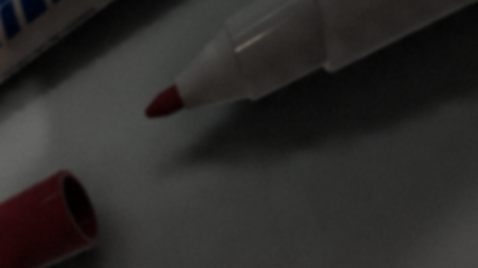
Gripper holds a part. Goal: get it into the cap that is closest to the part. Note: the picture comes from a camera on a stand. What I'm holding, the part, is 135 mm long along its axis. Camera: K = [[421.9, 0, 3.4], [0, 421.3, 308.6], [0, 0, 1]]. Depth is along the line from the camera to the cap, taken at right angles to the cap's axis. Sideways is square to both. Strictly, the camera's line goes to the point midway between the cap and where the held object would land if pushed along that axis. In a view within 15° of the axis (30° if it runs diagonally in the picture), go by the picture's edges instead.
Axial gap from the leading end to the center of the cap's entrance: 15.1 mm

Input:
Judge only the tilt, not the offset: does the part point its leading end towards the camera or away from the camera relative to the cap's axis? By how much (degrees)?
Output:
Away, 3°
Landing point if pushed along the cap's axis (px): [67, 158]
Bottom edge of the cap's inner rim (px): [94, 237]
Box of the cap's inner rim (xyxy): [62, 175, 96, 238]

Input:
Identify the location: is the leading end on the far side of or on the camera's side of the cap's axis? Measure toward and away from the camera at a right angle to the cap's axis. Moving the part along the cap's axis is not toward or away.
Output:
Far side

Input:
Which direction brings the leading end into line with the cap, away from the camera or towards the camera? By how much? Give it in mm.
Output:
Towards, 4.6 mm
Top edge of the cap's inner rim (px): [66, 175]
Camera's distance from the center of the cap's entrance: 8.0 cm
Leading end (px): [145, 115]
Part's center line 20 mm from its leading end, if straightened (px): [282, 38]
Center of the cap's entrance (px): [80, 206]
